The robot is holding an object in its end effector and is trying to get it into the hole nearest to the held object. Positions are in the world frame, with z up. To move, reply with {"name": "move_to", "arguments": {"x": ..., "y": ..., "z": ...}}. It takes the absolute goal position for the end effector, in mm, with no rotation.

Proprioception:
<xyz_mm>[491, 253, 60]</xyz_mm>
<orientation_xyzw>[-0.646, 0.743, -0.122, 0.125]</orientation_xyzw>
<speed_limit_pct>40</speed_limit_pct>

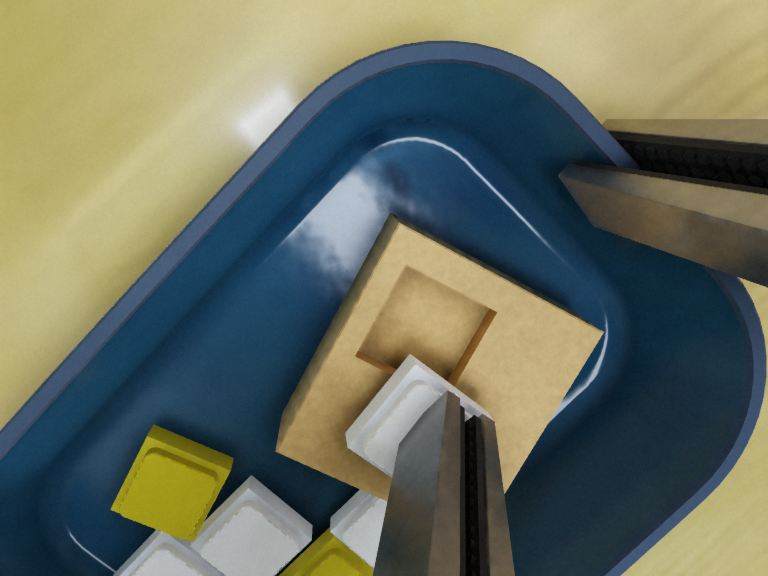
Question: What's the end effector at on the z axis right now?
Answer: 60 mm
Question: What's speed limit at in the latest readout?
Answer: 40%
